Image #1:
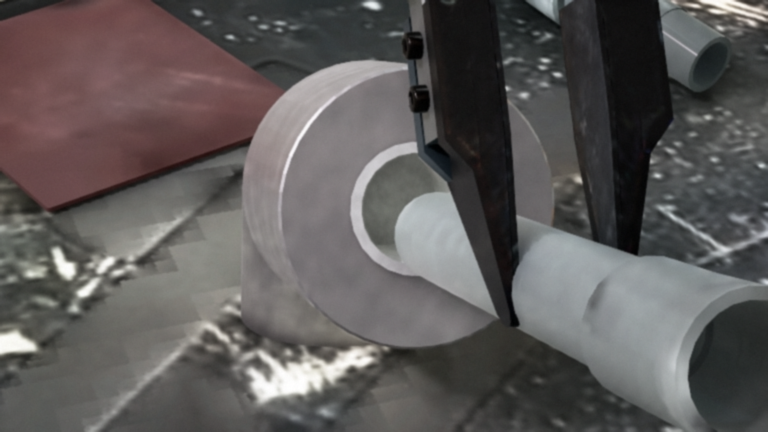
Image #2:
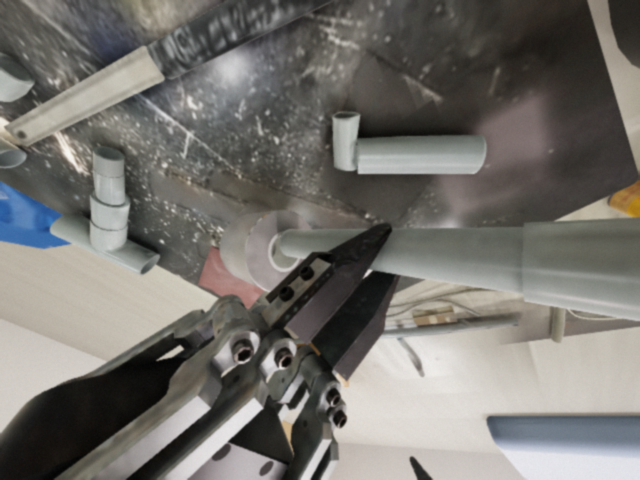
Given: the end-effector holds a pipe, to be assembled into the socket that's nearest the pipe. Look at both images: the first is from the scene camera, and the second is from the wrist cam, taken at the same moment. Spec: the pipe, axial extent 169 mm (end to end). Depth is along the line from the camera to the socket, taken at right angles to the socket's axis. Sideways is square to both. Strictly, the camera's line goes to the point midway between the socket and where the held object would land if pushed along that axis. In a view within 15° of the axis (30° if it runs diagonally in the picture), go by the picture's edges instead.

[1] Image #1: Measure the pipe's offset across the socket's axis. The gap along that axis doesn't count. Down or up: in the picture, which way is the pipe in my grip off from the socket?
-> down
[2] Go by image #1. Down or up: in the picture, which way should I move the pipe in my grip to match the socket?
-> up
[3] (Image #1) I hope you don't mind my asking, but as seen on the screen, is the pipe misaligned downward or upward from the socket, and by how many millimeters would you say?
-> Downward, 3.7 mm
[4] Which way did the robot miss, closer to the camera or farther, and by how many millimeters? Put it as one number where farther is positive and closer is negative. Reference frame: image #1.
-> +6.3 mm
